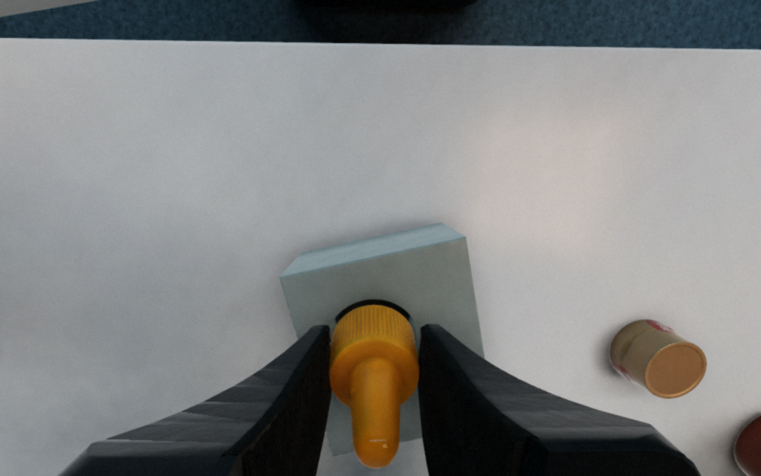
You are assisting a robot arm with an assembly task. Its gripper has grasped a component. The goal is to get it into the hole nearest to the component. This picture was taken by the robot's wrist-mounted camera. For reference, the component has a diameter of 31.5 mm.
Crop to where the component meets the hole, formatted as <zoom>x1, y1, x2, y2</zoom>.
<zoom>190, 156, 510, 476</zoom>
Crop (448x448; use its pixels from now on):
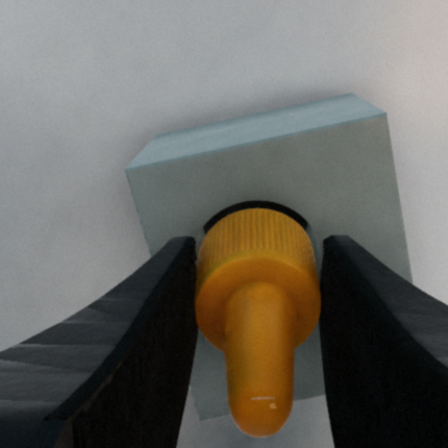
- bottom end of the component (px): (256, 257)
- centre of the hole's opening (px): (256, 261)
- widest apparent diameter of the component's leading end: 114 px
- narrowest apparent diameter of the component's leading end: 98 px
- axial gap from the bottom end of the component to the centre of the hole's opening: 4 mm
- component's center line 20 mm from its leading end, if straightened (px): (257, 305)
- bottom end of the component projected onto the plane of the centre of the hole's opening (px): (256, 250)
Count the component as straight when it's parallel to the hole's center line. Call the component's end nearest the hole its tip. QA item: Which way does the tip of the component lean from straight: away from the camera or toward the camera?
The tip leans 5° toward the camera.
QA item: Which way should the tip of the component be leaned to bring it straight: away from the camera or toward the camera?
The tip should be leaned 5° away from the camera.
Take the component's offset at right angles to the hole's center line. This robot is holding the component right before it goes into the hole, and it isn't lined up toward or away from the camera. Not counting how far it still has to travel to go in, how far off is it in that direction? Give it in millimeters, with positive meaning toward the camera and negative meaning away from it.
+4 mm
